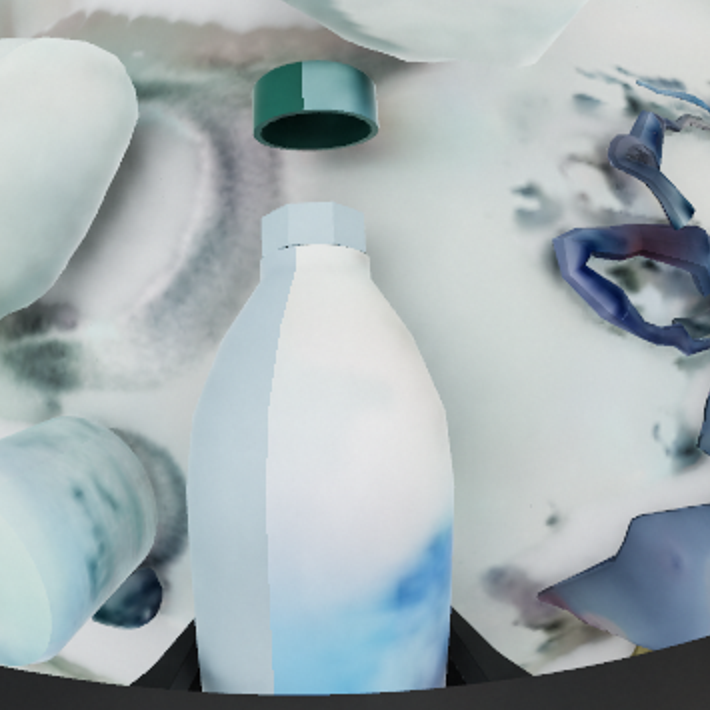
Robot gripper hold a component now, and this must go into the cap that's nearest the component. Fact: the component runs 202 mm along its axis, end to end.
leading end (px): (313,222)
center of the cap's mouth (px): (316,132)
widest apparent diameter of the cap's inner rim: 111 px
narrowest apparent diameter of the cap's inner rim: 36 px
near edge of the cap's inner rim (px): (315,112)
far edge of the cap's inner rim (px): (316,149)
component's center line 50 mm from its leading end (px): (318,405)
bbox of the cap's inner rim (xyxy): [260, 112, 371, 149]
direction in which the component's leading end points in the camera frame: [-0.02, -1.00, -0.02]
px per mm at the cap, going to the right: 3.7
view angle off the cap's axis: 70°
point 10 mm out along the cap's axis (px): (317,166)
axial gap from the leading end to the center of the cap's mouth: 25 mm
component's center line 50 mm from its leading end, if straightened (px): (321,402)
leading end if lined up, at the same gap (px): (320,219)
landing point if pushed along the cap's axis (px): (309,136)
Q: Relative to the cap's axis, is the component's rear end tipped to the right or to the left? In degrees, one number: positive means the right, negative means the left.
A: -1
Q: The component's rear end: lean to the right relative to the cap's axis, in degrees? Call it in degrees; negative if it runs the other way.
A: -1
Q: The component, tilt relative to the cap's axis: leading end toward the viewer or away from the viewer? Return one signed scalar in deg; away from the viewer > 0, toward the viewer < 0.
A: +12
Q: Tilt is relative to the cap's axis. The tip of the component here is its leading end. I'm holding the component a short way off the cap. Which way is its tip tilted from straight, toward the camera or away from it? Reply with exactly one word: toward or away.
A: away
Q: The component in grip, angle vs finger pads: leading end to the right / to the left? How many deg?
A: 0°
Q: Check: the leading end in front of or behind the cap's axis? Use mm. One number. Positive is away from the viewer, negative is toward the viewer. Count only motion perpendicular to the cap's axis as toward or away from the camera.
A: +3
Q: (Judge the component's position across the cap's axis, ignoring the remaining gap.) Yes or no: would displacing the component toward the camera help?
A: Yes
